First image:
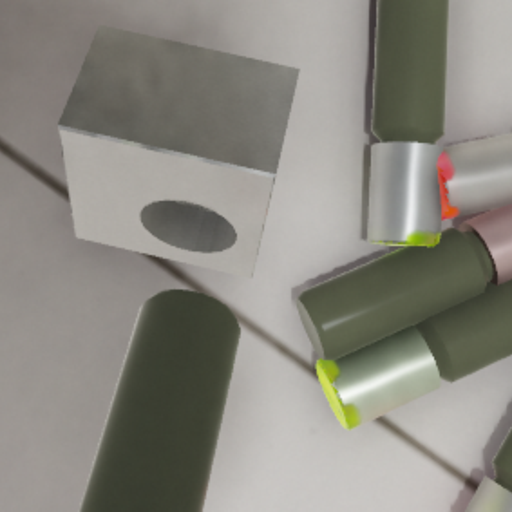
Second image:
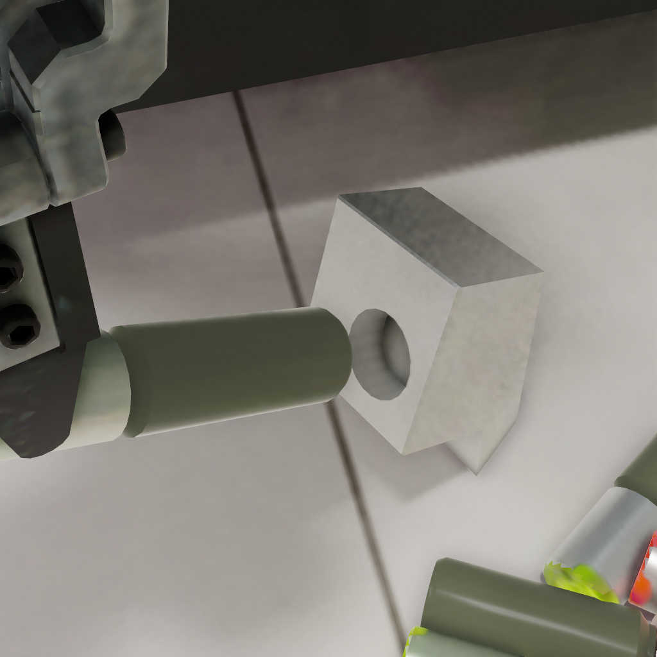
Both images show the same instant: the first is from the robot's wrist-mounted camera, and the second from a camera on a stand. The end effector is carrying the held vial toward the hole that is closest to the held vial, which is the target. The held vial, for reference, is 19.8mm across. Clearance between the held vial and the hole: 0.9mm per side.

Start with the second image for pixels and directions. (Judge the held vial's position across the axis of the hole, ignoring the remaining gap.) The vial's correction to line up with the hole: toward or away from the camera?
Away
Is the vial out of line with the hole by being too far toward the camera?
Yes
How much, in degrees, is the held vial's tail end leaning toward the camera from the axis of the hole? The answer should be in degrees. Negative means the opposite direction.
3.7
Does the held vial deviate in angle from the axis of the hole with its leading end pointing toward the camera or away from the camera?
away
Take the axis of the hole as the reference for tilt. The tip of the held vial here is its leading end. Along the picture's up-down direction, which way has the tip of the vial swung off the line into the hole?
Downward
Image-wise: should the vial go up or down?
Down
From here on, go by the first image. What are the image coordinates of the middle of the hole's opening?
(188, 227)
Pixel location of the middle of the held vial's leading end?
(192, 313)
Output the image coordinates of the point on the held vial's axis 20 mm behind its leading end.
(167, 412)
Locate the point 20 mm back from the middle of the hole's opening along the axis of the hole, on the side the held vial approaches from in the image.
(164, 311)
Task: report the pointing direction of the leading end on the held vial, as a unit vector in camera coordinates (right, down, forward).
[0.19, -0.76, 0.63]
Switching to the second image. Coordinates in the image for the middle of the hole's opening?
(378, 354)
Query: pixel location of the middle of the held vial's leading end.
(324, 353)
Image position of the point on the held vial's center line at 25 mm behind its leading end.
(225, 367)
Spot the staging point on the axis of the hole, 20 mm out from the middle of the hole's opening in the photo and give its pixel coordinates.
(309, 370)
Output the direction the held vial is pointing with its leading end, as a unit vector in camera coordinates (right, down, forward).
[0.75, -0.09, 0.65]
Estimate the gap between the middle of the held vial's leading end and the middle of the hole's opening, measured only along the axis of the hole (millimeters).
23.1
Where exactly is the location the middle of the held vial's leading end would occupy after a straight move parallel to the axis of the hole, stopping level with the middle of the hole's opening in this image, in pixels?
(406, 335)
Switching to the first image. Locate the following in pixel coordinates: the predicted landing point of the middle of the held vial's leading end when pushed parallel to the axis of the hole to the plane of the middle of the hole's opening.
(219, 212)
